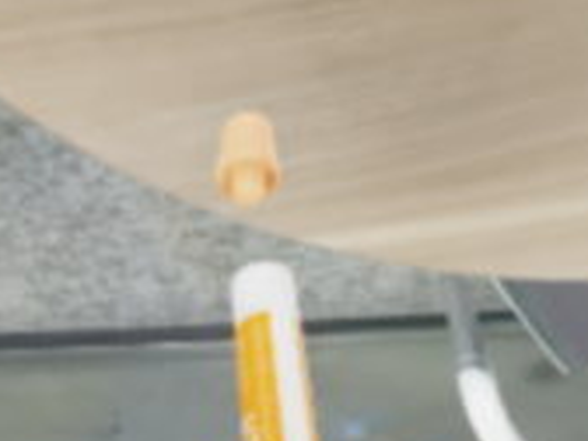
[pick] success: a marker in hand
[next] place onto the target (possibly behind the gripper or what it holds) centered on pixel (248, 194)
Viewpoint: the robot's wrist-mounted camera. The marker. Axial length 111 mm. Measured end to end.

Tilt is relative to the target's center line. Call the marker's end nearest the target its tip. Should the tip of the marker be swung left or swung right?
It should be swung right.

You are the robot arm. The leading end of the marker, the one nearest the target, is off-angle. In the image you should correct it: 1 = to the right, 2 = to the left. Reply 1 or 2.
1

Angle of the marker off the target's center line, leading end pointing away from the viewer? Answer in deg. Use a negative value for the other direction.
1

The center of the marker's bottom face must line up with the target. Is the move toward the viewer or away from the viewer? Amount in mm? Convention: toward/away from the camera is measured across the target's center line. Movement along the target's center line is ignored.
2 mm toward
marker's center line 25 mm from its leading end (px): (270, 354)
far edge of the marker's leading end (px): (262, 302)
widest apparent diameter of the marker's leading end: 62 px
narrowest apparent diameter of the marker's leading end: 41 px
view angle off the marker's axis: 48 degrees
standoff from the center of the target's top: 34 mm
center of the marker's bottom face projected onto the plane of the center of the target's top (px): (260, 198)
